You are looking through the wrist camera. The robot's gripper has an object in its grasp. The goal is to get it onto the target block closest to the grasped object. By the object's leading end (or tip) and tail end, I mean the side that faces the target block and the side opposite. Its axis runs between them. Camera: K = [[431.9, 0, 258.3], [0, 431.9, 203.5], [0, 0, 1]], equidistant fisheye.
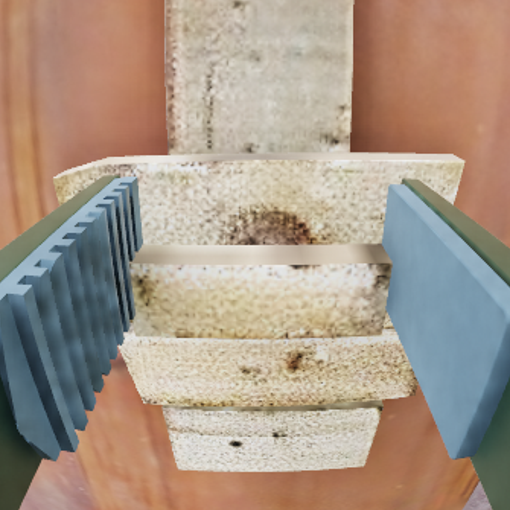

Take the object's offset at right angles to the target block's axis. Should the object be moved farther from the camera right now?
Yes

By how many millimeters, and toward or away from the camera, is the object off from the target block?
5.0 mm toward the camera.
